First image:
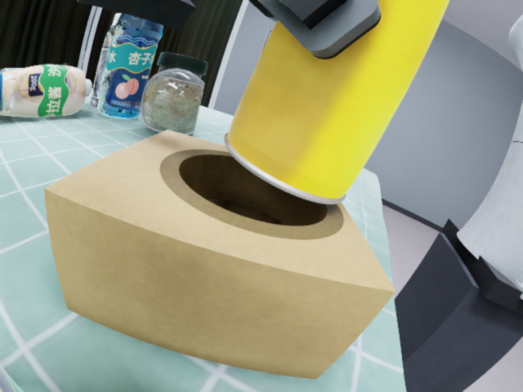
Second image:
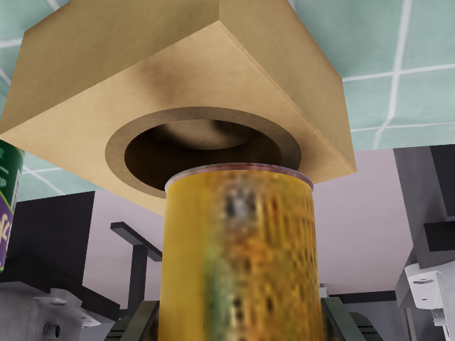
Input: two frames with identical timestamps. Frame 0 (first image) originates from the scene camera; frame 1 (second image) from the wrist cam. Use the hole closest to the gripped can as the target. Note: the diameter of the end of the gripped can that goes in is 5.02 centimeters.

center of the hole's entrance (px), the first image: [255, 182]
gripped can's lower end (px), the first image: [286, 164]
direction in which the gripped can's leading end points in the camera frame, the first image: [-0.41, 0.80, 0.44]
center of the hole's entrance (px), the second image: [204, 163]
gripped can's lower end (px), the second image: [238, 188]
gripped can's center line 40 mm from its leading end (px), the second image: [239, 310]
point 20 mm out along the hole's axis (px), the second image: [203, 218]
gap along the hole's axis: 7.8 mm
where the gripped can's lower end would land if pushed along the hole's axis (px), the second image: [238, 168]
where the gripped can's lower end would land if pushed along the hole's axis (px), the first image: [279, 182]
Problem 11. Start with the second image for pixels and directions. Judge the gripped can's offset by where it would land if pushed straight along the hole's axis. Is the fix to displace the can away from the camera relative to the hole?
No
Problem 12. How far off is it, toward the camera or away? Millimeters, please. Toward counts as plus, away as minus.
-3.1 mm
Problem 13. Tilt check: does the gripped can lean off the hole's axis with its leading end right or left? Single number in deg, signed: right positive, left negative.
+1
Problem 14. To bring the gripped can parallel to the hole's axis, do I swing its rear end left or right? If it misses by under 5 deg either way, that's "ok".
ok
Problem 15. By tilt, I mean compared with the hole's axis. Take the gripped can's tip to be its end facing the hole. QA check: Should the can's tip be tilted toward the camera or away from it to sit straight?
The tip should be tilted 8° away from the camera.
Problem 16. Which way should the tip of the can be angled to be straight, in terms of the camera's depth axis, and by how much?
Away from the camera, 8°
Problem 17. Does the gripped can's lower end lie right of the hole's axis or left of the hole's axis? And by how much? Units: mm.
right, 11.9 mm
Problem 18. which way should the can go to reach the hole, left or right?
left
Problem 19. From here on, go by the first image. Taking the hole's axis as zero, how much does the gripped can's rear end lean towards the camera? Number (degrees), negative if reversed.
+4
